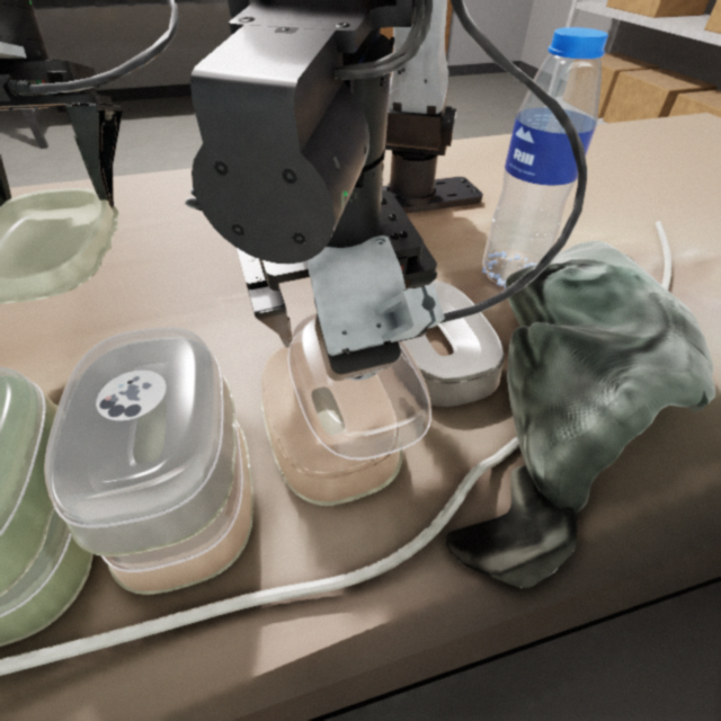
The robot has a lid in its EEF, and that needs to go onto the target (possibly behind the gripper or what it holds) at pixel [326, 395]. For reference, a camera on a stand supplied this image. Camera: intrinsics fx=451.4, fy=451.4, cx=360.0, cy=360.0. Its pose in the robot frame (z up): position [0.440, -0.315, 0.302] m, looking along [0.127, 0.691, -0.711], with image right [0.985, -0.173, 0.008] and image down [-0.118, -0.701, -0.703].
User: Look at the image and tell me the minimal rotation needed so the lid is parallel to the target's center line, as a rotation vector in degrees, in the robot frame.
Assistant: [-4, 0, 0]
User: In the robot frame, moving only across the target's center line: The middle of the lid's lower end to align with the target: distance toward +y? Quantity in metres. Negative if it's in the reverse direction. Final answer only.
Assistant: -0.005
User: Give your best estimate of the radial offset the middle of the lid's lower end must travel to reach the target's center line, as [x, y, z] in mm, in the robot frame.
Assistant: [-24.0, -4.7, 0.0]
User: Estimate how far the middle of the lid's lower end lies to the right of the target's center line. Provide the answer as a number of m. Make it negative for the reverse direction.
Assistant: 0.023
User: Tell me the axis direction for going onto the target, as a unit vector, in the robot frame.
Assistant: [0.00, 0.00, -1.00]
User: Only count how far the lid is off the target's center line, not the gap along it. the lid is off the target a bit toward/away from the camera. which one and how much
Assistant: away, 7 mm
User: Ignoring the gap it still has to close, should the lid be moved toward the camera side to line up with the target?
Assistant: Yes
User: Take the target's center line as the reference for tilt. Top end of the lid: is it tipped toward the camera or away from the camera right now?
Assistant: toward
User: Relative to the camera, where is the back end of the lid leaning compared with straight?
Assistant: Toward the camera
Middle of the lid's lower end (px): (356, 379)
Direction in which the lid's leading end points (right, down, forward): [-0.02, 0.66, 0.75]
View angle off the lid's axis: 39 deg
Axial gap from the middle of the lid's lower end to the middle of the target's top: 0.010 m
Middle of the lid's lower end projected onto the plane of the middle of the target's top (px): (356, 387)
